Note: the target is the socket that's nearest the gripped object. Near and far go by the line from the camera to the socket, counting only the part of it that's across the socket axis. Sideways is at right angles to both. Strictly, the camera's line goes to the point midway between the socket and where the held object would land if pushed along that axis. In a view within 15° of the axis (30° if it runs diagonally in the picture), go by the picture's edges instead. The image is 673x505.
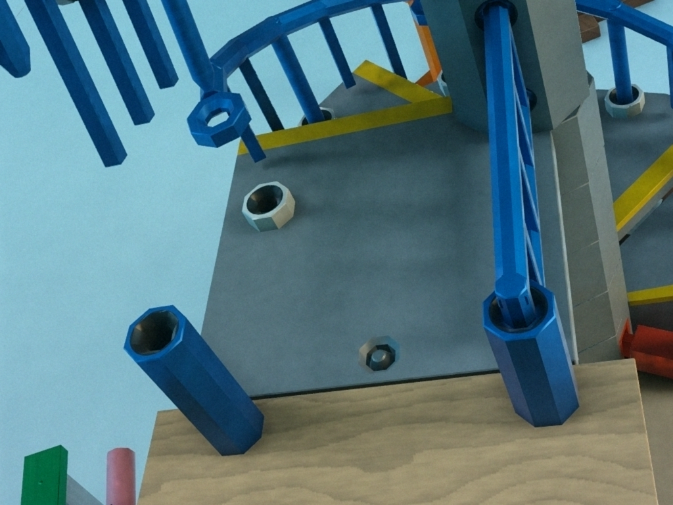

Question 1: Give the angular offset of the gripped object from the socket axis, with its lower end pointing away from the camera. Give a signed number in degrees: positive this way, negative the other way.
-13
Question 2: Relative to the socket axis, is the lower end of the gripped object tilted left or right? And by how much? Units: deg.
left, 8°
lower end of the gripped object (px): (208,89)
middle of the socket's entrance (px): (215,112)
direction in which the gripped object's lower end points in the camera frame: [0.28, 0.80, 0.53]
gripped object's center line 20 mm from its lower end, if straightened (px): (173,28)
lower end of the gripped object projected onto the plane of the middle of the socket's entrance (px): (219,108)
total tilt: 15°
